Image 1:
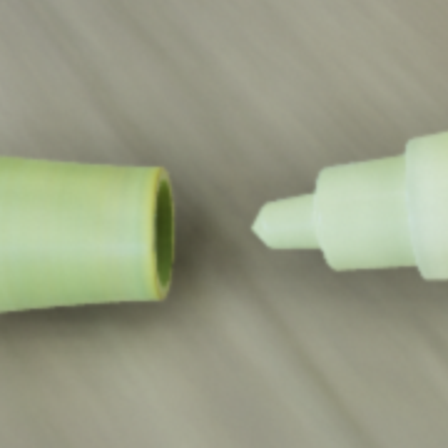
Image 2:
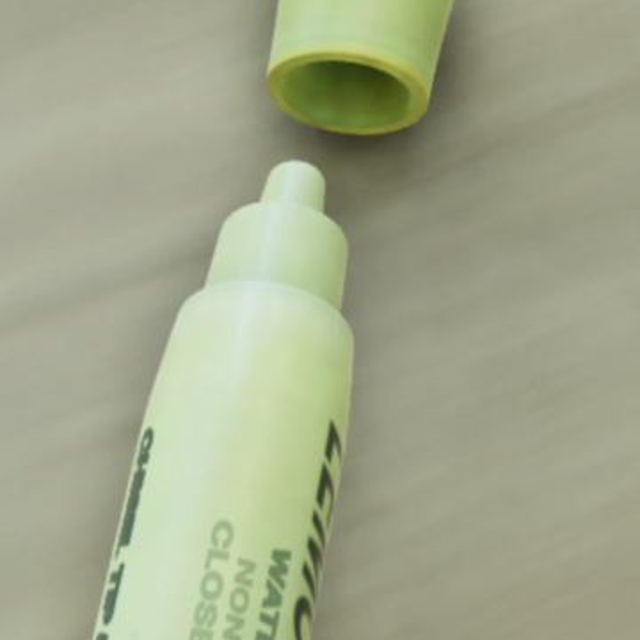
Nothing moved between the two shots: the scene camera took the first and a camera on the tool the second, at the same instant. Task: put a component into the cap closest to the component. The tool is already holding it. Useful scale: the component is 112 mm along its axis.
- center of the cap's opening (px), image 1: [164, 233]
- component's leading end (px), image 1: [251, 227]
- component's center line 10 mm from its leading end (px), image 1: [338, 218]
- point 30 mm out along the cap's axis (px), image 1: [419, 232]
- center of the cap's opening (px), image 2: [345, 95]
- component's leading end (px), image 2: [300, 162]
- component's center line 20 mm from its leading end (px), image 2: [263, 341]
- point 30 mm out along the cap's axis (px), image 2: [288, 388]
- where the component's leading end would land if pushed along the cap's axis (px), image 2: [321, 56]
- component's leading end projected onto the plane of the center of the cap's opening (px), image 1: [153, 228]
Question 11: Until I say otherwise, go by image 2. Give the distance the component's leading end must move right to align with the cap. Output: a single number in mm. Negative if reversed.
3.0
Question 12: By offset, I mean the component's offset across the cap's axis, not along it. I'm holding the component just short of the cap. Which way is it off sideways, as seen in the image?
Left.
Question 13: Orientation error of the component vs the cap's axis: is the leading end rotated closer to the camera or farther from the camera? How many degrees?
13.2 deg farther
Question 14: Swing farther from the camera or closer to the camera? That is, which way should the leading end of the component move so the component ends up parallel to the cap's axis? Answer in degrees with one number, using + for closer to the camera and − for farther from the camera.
13.2
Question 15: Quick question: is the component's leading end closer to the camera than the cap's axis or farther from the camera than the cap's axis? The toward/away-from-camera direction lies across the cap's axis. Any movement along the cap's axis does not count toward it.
closer
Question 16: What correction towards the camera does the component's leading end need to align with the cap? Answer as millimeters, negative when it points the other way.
-6.6
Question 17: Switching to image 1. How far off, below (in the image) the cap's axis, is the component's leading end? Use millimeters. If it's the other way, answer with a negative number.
-0.6
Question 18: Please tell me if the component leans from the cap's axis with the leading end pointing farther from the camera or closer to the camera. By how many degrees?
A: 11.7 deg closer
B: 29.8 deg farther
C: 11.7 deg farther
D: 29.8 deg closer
C
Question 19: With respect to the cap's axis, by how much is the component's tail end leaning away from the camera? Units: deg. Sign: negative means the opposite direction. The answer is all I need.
-11.7
